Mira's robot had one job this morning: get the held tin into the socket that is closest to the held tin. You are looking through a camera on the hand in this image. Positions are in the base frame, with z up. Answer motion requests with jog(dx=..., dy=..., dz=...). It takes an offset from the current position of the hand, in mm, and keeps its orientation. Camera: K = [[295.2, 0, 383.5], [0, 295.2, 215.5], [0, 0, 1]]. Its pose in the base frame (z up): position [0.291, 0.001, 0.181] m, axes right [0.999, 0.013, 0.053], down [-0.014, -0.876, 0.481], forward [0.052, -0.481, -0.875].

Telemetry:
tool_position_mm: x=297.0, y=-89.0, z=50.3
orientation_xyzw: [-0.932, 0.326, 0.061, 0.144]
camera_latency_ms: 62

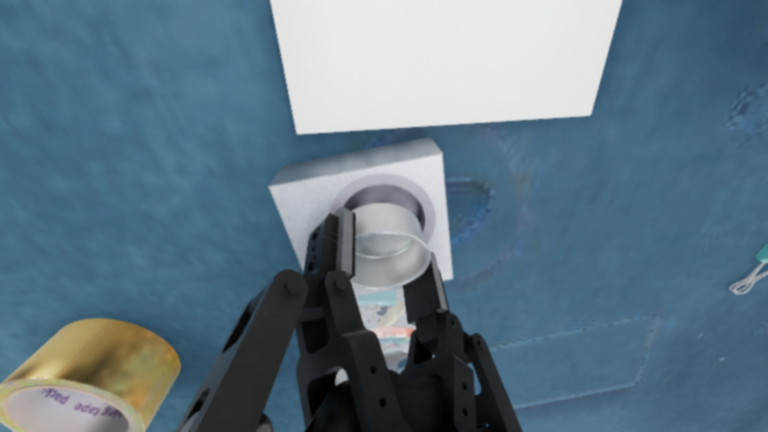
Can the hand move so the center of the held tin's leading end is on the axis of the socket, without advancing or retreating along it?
jog(dx=2.5, dy=1.0, dz=0.0)
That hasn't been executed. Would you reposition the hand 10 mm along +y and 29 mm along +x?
jog(dx=29.0, dy=10.0, dz=0.0)
